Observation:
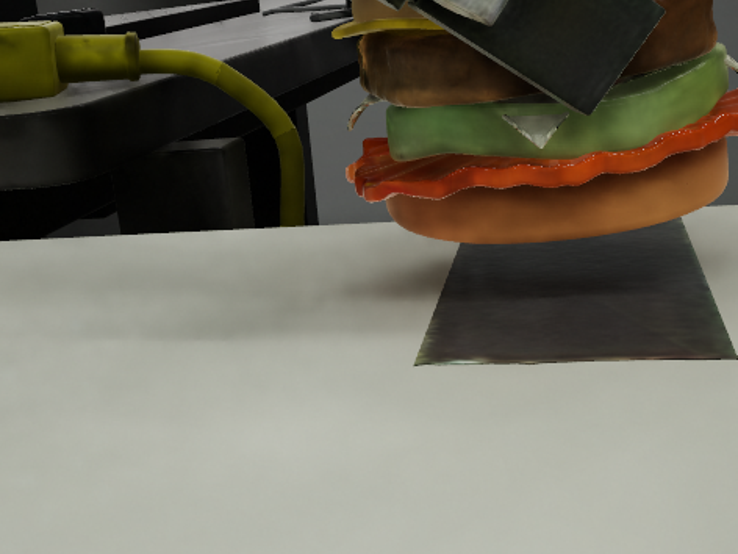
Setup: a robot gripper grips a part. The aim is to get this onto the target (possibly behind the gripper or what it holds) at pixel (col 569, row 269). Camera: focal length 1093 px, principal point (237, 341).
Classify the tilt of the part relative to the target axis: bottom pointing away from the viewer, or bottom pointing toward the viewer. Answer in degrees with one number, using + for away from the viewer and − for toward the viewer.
2
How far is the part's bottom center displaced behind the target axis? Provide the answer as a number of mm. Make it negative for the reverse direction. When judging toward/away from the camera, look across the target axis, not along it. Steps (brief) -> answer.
Bottom at (550, 198), target at (569, 269)
Gap along the axis ≈ 14.3 mm
Pushed straight on, it lands at (553, 263)
Its miss has a component of 6.4 px away from the viewer
Scale that way ≈ 1.23 px/mm
Offset = 6.4 / 1.23 = 5.2 mm
Answer: 5.2
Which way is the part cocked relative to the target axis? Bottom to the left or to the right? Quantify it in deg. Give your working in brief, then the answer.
Bottom at (550, 198)
20 mm back along its center line: (543, 104)
If it were straight, that would be at (547, 103)
The difference has a component of 4.0 px to the left
At about 5.04 px/mm, that's 4.0 / 5.04 = 0.8 mm
Its back end leans asin(0.8 / 20) = 2° that way, so its bottom points to the right
Answer: Right, 2°
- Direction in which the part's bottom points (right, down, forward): [0.17, 0.93, 0.32]
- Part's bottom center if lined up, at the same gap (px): (567, 202)
